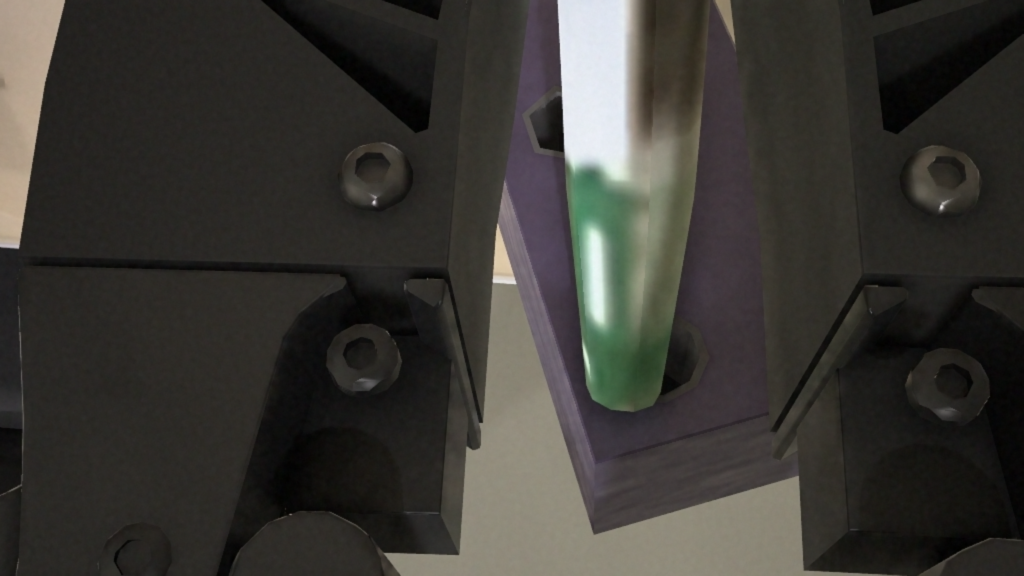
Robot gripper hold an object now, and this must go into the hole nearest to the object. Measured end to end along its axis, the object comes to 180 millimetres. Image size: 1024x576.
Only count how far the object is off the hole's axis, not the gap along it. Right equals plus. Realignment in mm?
3 mm
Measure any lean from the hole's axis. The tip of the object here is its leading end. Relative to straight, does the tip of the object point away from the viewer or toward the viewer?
toward
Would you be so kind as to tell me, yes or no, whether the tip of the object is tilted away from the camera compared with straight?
No
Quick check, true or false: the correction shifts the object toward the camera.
False
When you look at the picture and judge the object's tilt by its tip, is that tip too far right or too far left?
The tip is too far right.
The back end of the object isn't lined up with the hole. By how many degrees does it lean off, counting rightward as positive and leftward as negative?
-2.7°
